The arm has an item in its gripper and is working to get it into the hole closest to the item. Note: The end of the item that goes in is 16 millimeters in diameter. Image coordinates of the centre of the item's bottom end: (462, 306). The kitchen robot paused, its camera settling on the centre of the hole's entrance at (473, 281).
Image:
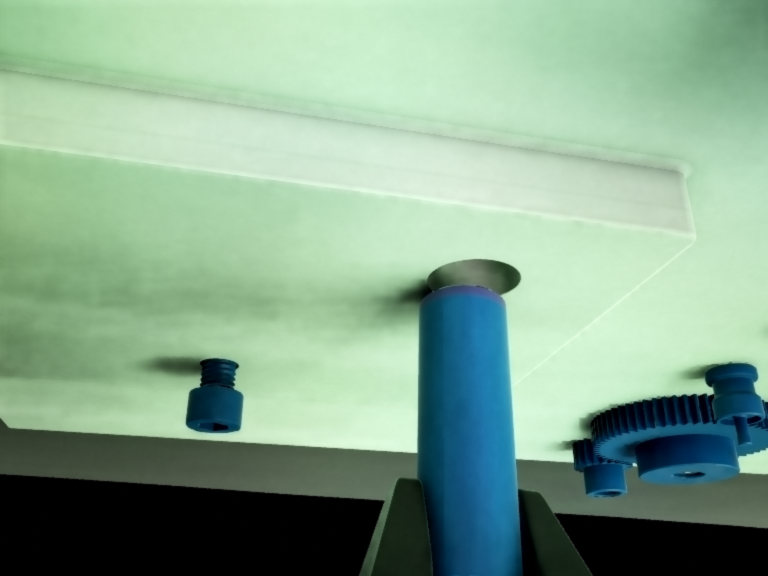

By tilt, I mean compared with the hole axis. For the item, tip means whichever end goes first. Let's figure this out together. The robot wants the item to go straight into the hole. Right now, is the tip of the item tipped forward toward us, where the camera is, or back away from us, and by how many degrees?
Back away from us, 7 degrees.
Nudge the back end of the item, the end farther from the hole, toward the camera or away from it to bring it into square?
Away from it
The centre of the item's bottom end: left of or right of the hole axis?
Left
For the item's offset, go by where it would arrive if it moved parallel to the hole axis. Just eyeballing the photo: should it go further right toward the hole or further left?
It should go further right.
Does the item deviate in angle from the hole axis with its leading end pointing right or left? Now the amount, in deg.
Right, 1 degree
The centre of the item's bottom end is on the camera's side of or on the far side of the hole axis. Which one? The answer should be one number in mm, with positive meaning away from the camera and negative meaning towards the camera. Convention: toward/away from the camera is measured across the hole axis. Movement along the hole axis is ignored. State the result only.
+3.0
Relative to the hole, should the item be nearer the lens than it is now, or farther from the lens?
Nearer
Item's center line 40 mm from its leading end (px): (467, 526)
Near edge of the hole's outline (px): (472, 259)
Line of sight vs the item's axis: 59 degrees
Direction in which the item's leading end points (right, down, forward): [0.04, -0.85, 0.53]
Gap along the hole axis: 3.6 mm
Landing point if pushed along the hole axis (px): (461, 288)
